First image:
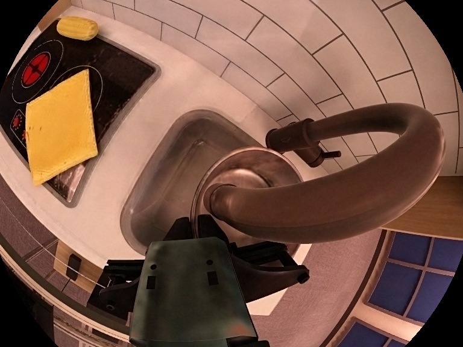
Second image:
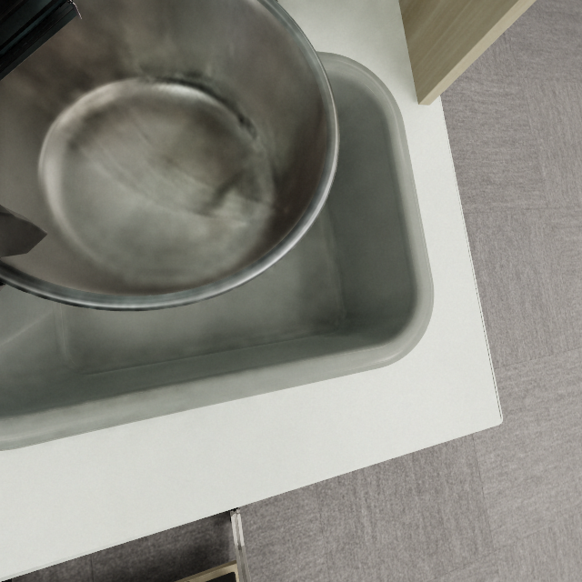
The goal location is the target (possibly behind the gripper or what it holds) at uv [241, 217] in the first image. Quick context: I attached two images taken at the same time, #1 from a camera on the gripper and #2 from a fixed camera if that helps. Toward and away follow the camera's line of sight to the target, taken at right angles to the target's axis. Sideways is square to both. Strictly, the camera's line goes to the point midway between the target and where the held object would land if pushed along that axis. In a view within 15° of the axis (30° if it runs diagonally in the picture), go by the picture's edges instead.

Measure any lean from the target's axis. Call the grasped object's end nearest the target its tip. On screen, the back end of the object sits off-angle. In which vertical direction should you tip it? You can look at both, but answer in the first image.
Down

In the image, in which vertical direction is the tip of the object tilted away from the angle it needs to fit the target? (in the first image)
Down

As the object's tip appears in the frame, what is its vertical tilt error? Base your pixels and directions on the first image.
Tip tilted down

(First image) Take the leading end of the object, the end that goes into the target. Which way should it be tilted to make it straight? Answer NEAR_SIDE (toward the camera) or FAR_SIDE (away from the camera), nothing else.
NEAR_SIDE

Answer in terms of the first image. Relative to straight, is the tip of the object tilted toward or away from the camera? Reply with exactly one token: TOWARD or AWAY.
AWAY

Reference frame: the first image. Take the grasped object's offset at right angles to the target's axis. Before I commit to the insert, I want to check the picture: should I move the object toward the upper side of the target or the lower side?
Move it toward the lower side in the picture.

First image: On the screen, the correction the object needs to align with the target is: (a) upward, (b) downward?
(b) downward

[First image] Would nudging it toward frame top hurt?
Yes

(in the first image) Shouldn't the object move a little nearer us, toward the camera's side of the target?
No

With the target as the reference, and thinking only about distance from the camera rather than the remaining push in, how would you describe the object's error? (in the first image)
Closer to the camera than the target

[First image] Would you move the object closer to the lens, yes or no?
No
